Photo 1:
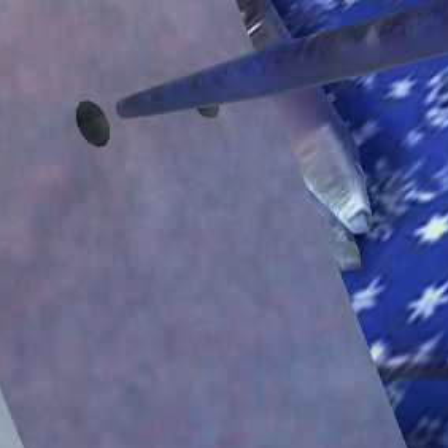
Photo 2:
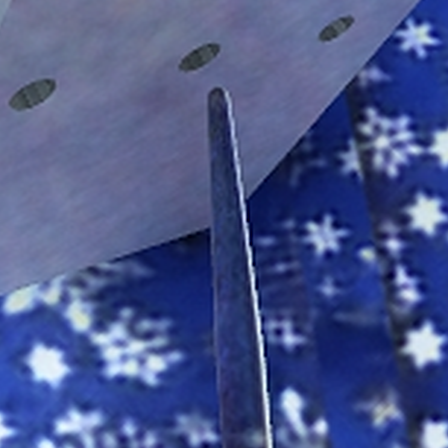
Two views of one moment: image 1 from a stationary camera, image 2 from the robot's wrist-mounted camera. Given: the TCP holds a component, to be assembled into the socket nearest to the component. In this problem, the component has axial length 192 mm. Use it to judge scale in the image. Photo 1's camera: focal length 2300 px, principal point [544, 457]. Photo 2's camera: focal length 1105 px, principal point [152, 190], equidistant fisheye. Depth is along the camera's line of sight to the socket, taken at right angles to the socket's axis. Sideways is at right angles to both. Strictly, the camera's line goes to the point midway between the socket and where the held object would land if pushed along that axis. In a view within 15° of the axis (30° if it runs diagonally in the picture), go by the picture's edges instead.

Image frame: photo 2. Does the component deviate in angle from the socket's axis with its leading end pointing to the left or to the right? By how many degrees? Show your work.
Leading end at [216, 85]
30 mm back along its center line: [239, 355]
If it were straight, that would be at [357, 325]
The difference has a component of 114.6 px to the left
At about 10.09 px/mm, that's 114.6 / 10.09 = 11.4 mm
Its tail end leans asin(11.4 / 30) = 22° that way, so its leading end points to the right
Answer: 22 degrees right
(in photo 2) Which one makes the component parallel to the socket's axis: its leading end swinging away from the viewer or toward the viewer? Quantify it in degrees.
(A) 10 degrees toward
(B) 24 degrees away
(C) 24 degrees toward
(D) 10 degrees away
A
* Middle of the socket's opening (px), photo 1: [93, 123]
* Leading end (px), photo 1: [119, 110]
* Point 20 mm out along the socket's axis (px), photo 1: [238, 60]
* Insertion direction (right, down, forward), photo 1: [-0.83, 0.25, 0.49]
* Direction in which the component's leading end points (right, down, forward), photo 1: [-0.63, 0.01, 0.77]
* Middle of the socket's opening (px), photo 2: [199, 57]
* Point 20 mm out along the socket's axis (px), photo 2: [290, 210]
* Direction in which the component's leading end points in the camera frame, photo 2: [-0.05, -0.91, 0.41]
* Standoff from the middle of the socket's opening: 4.0 mm
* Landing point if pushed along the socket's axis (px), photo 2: [199, 56]
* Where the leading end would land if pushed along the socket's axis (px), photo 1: [91, 122]
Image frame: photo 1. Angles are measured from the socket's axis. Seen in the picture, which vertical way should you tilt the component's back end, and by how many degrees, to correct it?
Up, 5°
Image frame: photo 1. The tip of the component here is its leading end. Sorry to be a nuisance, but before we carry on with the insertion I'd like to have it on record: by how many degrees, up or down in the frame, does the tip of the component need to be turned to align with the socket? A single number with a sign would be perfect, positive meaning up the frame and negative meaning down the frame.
-5°
